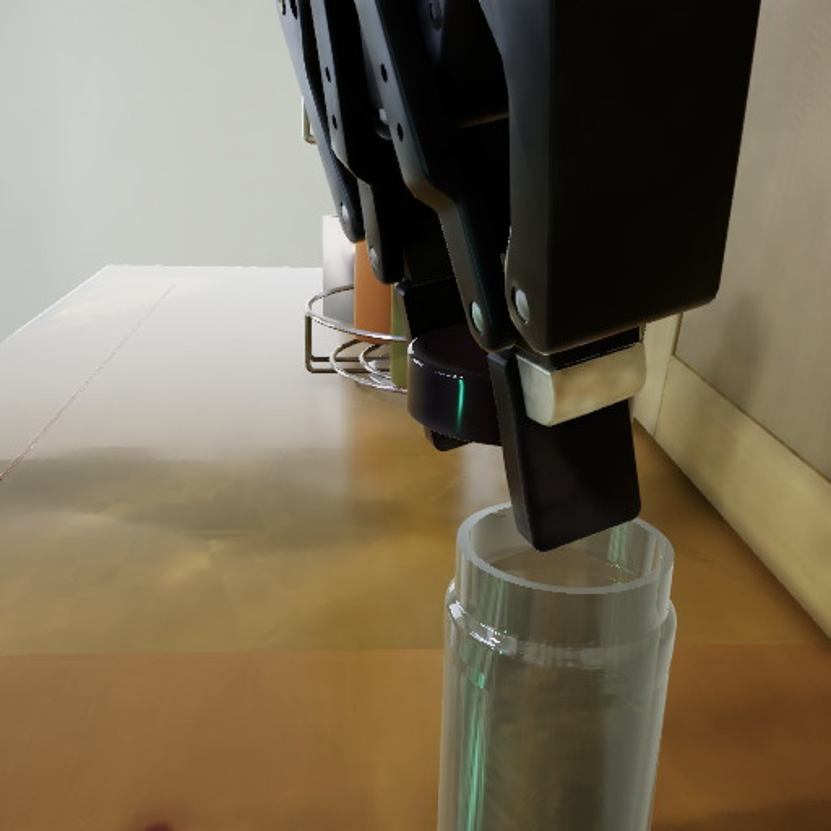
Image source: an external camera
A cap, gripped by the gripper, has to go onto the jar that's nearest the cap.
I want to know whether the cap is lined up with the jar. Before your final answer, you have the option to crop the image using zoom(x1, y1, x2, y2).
zoom(270, 180, 780, 690)
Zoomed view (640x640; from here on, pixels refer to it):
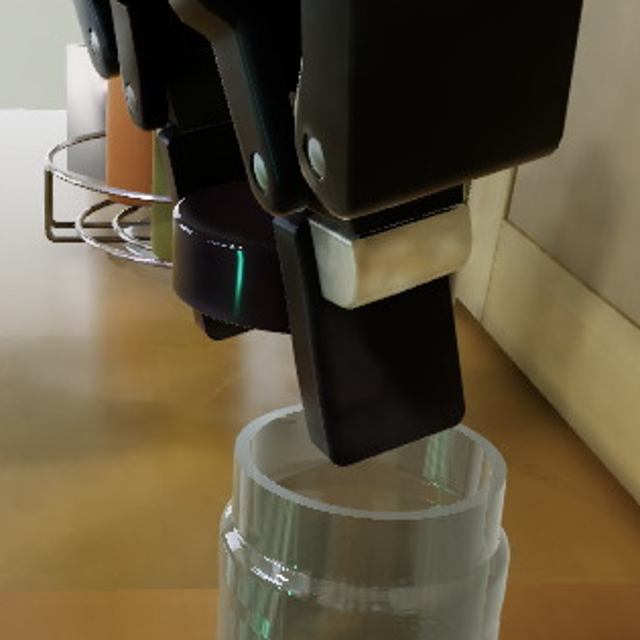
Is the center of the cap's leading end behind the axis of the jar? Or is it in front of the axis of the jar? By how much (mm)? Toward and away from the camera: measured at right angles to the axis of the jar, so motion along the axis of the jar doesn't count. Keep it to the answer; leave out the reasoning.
behind, 22.0 mm
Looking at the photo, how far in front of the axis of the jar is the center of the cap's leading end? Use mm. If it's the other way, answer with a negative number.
-22.0
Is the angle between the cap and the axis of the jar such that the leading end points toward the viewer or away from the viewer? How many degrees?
away, 1.2 degrees
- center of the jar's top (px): [368, 454]
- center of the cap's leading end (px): [312, 286]
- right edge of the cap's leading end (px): [455, 295]
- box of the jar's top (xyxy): [234, 400, 504, 520]
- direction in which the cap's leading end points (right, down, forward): [-0.02, 0.94, 0.33]
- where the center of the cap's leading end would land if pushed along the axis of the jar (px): [306, 390]
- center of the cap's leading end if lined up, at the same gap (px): [377, 338]
